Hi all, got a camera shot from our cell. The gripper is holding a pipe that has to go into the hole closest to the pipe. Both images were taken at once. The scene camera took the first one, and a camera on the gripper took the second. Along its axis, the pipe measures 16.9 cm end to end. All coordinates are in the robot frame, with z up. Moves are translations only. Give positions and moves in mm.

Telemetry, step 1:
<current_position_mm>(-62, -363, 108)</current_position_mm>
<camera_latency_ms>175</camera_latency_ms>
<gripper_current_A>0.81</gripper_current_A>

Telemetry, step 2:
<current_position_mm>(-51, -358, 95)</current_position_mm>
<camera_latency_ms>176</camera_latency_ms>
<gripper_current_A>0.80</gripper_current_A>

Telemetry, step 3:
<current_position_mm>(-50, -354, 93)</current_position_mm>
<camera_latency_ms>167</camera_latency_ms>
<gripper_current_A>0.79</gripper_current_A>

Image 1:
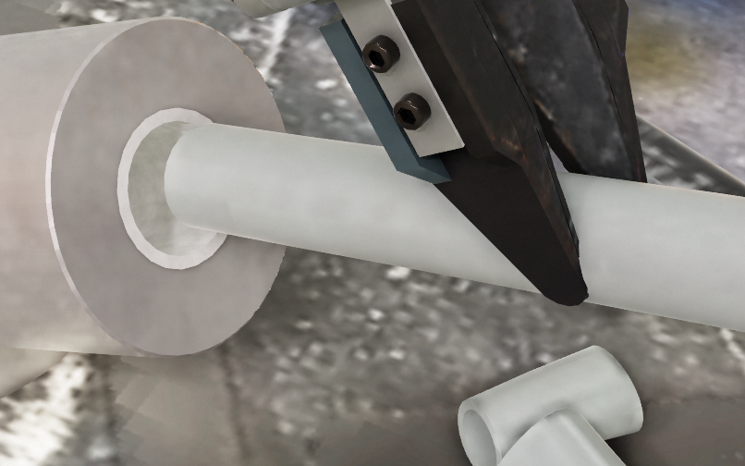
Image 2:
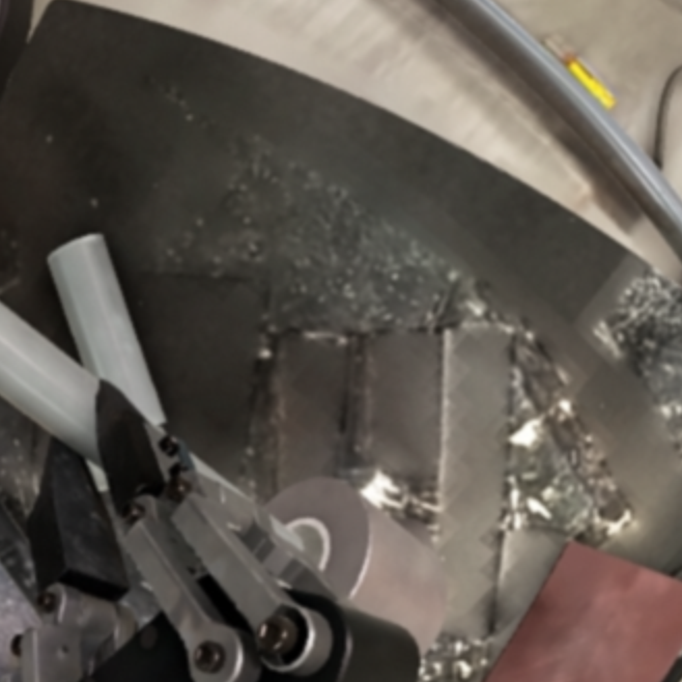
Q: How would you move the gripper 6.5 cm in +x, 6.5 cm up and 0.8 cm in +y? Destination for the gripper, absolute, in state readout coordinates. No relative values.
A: (15, -346, 158)

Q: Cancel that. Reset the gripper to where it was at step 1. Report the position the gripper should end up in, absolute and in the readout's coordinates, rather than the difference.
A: (-62, -363, 108)
